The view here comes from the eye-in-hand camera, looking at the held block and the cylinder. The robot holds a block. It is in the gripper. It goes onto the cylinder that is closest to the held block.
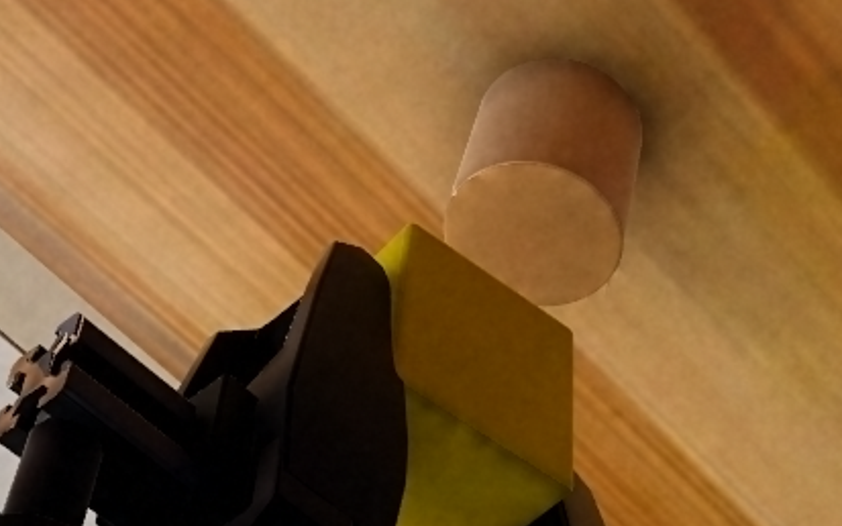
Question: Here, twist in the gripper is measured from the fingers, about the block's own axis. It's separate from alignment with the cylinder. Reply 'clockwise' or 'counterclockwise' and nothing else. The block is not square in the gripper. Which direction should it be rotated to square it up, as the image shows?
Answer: clockwise

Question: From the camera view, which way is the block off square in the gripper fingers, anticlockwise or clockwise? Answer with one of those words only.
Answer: anticlockwise

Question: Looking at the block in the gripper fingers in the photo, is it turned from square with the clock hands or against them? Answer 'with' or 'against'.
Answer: against

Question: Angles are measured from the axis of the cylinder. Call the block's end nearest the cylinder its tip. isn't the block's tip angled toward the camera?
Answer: no

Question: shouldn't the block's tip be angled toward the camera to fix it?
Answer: yes

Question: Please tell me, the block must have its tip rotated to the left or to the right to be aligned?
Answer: To the right.

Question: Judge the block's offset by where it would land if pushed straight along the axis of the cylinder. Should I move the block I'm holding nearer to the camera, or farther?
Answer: I should move it farther.

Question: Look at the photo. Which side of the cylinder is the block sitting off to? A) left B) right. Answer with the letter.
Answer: A

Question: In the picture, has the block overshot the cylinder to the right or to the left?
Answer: It has overshot to the left.

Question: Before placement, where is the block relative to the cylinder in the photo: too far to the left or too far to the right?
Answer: It's too far to the left.
